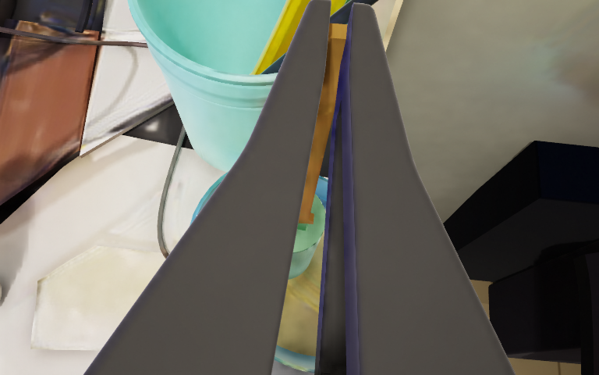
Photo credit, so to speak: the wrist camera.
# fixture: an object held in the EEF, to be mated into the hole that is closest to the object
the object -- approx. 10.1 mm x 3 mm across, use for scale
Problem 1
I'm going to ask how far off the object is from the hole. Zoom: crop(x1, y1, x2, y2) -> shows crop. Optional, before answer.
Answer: crop(250, 180, 370, 300)
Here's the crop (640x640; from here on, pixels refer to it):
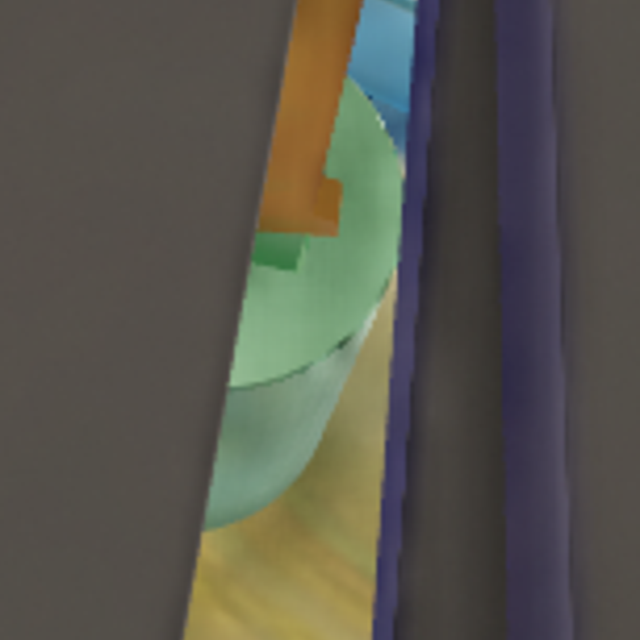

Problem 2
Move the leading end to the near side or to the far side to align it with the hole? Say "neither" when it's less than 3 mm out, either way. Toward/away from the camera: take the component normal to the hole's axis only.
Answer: neither

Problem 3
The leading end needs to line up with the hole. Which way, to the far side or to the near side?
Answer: Far side

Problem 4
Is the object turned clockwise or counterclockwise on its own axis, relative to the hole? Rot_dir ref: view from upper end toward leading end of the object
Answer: Counterclockwise

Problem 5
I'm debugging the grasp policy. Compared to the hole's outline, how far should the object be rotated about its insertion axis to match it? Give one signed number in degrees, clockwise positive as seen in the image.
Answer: 9°
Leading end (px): (267, 211)
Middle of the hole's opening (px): (212, 200)
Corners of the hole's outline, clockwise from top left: (122, 125), (326, 171), (303, 274), (96, 227)
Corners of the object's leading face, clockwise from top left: (196, 185), (341, 195), (338, 237), (193, 227)
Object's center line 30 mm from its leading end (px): (292, 67)
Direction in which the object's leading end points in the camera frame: [-0.05, 0.34, 0.94]
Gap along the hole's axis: 6.2 mm
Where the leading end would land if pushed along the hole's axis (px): (261, 235)
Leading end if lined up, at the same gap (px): (217, 174)
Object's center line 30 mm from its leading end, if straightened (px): (305, 69)
